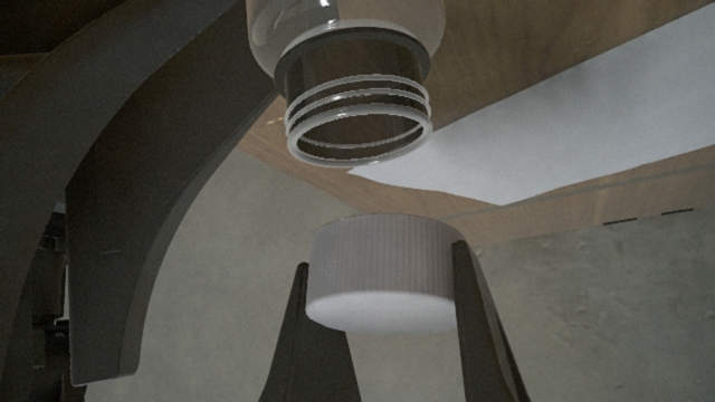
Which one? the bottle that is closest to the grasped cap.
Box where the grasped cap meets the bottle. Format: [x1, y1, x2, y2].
[160, 60, 500, 400]
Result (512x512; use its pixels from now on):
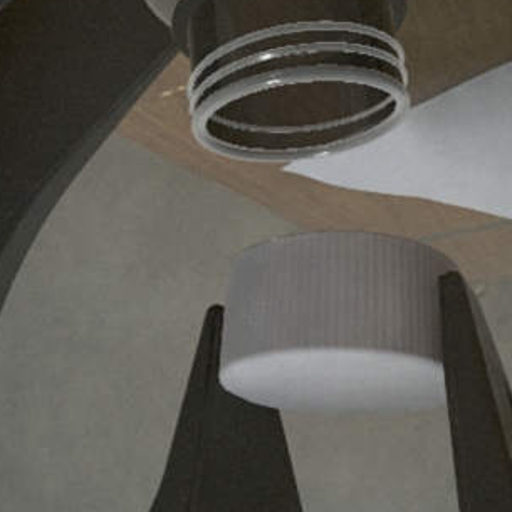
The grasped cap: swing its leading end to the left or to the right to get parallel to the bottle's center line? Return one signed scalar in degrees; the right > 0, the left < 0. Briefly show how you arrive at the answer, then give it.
Leading end at (337, 275)
10 mm back along its center line: (336, 336)
If it were straight, that would be at (345, 338)
The difference has a component of 8.5 px to the left
At about 6.45 px/mm, that's 8.5 / 6.45 = 1.3 mm
Its back end leans asin(1.3 / 10) = 7° that way, so its leading end points to the right
Final answer: -7
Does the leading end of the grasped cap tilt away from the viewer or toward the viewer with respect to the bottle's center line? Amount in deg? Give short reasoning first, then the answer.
If it were straight, the grasped cap would be seen about 79° from end-on
It's seen about 68° from end-on
Its back end leans 79 - 68 = 11° toward the viewer, so its leading end points away from the viewer
Final answer: 11° away
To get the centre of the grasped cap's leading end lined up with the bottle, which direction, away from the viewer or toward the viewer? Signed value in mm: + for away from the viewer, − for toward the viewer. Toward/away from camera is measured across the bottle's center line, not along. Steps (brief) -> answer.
Leading end at (337, 275), bottle at (301, 126)
Gap along the axis ≈ 20.5 mm
Pushed straight on, it lands at (322, 155)
Its miss has a component of 31.2 px away from the viewer
Scale that way ≈ 2.27 px/mm
Offset = 31.2 / 2.27 = 13.7 mm
Final answer: -13.7
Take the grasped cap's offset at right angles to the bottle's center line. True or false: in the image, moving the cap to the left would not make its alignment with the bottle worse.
True
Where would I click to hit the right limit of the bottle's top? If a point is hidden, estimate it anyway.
(411, 112)
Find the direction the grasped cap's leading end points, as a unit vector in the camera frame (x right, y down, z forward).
[0.04, -0.89, 0.45]
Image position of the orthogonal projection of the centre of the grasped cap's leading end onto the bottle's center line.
(317, 260)
